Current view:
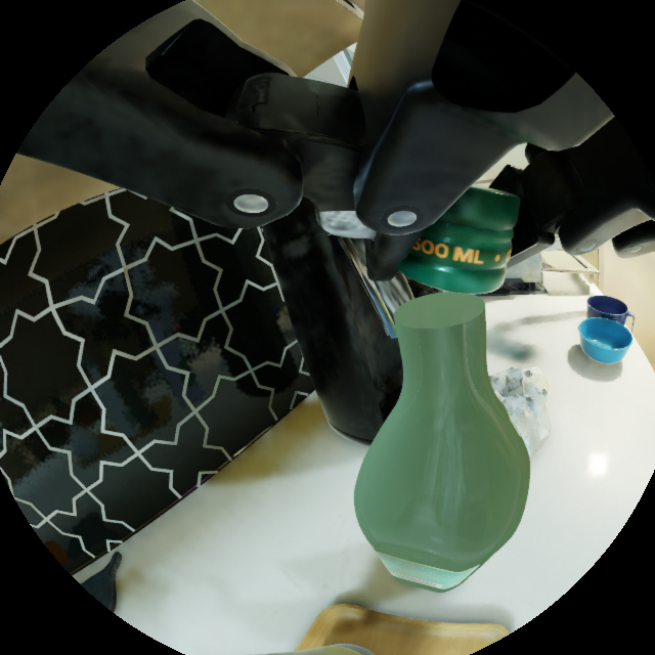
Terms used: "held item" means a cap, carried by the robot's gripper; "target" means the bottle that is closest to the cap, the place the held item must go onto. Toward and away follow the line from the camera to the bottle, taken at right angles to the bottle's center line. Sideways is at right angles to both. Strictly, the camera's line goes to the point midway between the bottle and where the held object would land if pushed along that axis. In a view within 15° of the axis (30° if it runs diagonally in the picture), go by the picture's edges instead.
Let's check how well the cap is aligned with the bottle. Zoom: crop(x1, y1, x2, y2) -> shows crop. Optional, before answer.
crop(340, 150, 560, 370)
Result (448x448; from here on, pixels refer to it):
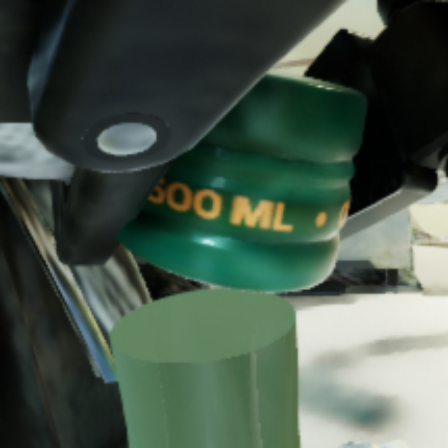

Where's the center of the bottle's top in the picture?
(201, 319)

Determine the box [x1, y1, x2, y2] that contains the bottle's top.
[109, 287, 296, 363]

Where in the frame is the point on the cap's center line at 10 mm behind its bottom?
(231, 168)

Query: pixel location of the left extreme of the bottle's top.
(109, 331)

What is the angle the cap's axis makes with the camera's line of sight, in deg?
69.6

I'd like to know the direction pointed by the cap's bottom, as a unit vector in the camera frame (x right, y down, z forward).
[0.06, 0.81, 0.59]

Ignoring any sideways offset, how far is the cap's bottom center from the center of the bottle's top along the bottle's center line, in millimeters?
8.9 mm

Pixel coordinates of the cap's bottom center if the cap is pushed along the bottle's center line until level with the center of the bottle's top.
(230, 303)

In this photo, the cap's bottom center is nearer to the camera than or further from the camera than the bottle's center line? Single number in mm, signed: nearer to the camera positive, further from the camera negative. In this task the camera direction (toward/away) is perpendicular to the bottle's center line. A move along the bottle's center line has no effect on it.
-4.9

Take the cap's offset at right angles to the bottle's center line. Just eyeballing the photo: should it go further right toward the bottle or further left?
It should go further left.

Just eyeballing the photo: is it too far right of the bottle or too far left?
It's too far right.

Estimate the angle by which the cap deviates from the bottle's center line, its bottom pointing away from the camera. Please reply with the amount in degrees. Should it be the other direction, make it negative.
+9.3

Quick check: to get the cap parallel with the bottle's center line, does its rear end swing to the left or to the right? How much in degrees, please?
17.9° left

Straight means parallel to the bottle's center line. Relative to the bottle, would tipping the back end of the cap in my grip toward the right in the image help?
No
